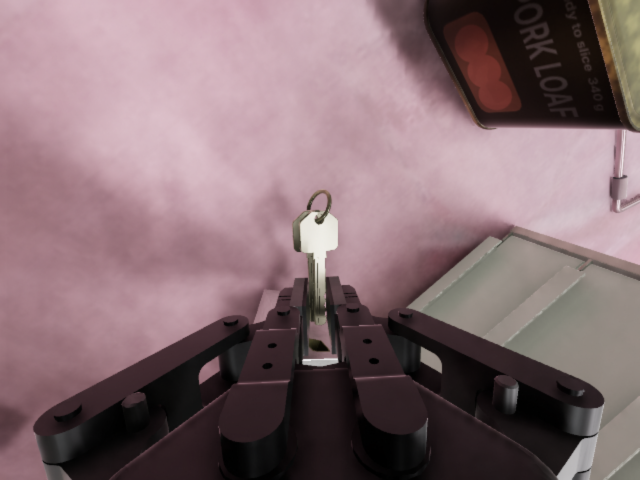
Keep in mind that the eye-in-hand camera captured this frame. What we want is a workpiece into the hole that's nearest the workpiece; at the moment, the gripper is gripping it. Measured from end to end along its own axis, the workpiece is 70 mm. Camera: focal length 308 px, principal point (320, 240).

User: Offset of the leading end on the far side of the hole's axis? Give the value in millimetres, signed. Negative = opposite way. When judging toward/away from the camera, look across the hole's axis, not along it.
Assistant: 13.0
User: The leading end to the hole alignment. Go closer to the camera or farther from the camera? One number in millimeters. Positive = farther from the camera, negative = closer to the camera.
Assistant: -13.0
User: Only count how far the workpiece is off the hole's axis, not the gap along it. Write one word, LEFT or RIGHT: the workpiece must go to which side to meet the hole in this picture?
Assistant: RIGHT
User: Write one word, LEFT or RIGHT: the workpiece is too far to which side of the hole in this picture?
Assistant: LEFT
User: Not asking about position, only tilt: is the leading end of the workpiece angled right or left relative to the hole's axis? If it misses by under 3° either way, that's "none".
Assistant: right
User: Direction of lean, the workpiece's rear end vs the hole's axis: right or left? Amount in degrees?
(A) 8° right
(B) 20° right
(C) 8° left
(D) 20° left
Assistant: D
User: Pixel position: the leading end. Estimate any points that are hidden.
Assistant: (317, 323)
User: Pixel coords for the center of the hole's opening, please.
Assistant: (316, 344)
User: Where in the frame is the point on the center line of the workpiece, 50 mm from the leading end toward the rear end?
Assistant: (315, 230)
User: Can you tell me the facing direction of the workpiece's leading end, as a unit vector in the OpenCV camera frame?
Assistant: [0.02, 0.97, 0.23]
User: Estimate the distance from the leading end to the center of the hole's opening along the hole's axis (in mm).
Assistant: 4.3 mm
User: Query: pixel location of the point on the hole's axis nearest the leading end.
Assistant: (318, 337)
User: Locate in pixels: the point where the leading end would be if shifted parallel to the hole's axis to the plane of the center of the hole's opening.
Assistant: (315, 330)
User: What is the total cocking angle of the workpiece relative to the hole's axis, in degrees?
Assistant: 20°
